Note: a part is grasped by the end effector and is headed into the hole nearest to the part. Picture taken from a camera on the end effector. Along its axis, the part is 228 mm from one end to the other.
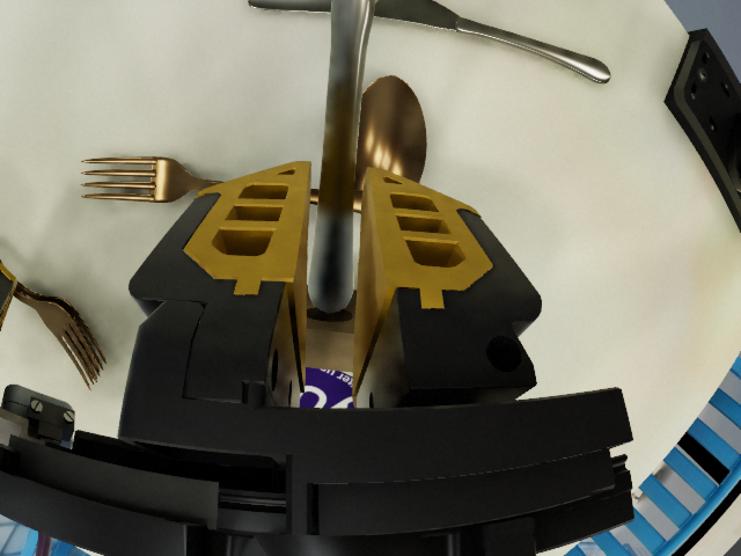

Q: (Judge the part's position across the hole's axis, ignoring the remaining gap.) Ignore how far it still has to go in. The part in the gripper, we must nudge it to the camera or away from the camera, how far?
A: Away from the camera, 1.8 mm.
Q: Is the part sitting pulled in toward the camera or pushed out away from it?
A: Pulled in toward the camera, 1.8 mm.
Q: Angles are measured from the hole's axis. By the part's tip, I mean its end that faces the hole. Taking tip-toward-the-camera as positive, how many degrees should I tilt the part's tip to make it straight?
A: 2 degrees
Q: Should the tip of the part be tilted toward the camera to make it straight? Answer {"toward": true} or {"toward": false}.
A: {"toward": true}
